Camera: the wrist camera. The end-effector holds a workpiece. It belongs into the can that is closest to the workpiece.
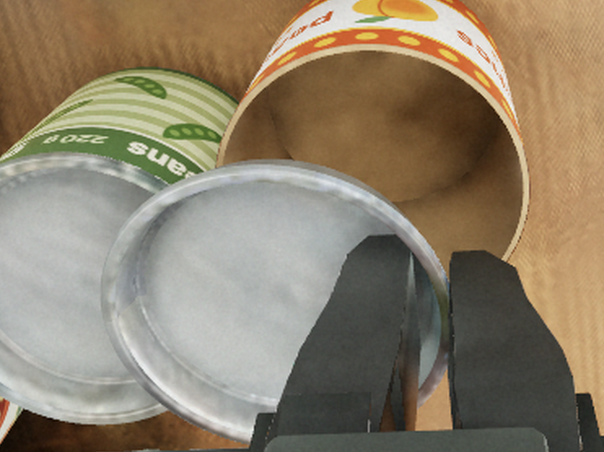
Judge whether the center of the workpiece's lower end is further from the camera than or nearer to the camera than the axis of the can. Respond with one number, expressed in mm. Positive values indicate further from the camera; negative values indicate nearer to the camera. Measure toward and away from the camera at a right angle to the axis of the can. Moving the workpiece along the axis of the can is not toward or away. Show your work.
Leading end at (285, 289), can at (371, 192)
Gap along the axis ≈ 14.9 mm
Pushed straight in, it lands at (297, 247)
Its miss has a component of 69.0 px further from the camera
Scale that way ≈ 4.12 px/mm
Offset = 69.0 / 4.12 = 16.7 mm
Answer: 16.7
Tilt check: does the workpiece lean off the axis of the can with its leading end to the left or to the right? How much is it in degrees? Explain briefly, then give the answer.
Leading end at (285, 289)
10 mm back along its center line: (275, 326)
If it were straight, that would be at (276, 322)
The difference has a component of 0.2 px to the left
At about 5.42 px/mm, that's 0.2 / 5.42 = 0.0 mm
Its tail end leans asin(0.0 / 10) = 0° that way
Answer: 0 degrees
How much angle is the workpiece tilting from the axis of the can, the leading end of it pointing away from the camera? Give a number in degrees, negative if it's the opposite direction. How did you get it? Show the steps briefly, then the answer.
Leading end at (285, 289)
10 mm back along its center line: (275, 326)
If it were straight, that would be at (276, 322)
The difference has a component of 3.6 px further from the camera
At about 4.46 px/mm, that's 3.6 / 4.46 = 0.8 mm
Its tail end leans asin(0.8 / 10) = 5° that way, so its leading end points nearer to the camera
Answer: -5
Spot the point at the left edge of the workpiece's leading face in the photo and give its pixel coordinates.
(134, 257)
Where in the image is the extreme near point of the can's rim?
(404, 52)
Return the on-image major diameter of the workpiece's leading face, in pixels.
308
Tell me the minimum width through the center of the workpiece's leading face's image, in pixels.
240
